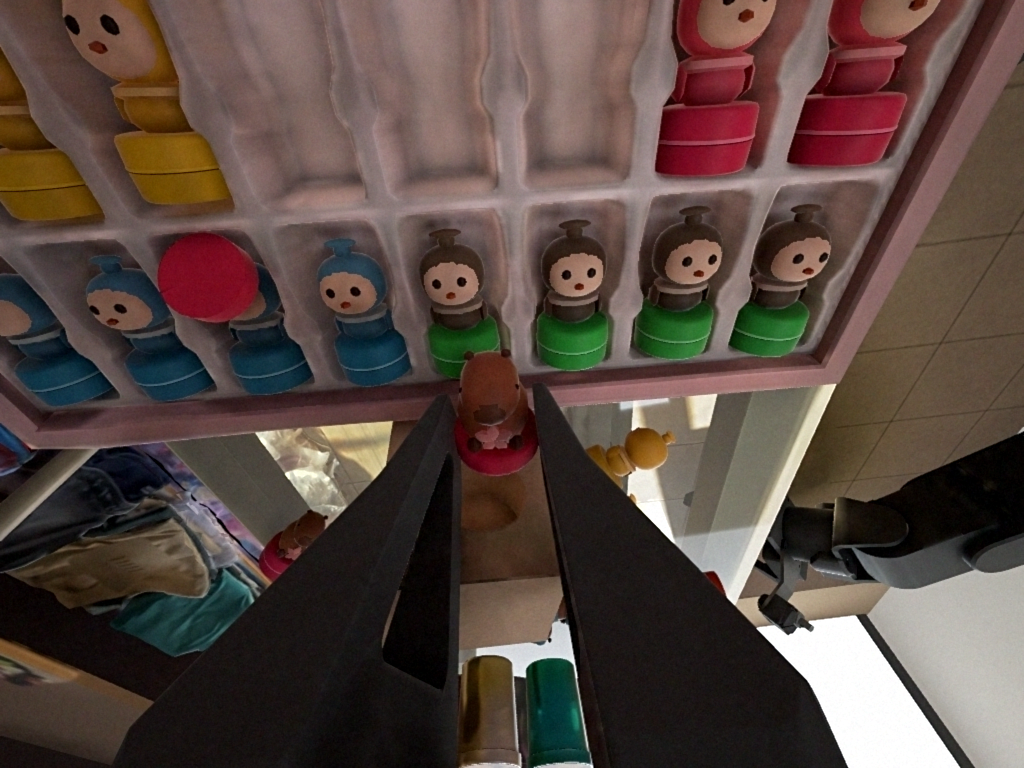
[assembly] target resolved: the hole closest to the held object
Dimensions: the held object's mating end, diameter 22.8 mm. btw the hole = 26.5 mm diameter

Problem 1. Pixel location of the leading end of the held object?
[497, 438]
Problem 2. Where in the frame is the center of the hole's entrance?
[483, 492]
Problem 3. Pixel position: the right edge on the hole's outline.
[526, 496]
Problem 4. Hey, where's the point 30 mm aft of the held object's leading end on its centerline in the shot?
[487, 359]
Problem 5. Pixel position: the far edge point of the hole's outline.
[487, 459]
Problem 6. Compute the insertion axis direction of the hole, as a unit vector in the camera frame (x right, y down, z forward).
[-0.10, 0.80, 0.60]
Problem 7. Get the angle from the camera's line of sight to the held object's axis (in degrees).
35°
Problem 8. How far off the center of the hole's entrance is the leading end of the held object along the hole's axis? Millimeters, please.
23.0 mm
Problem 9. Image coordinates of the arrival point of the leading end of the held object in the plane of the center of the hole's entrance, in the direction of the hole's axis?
[491, 492]
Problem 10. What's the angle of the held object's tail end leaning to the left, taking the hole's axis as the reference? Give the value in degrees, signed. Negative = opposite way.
8
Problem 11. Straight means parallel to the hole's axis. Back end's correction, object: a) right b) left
a
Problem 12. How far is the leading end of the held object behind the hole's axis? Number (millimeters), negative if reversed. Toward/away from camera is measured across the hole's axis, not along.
0.3
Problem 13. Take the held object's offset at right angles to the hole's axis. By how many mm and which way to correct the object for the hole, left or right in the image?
2.5 mm left
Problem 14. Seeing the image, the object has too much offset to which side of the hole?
The right
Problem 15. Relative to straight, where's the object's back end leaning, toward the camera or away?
It's leaning toward the camera.
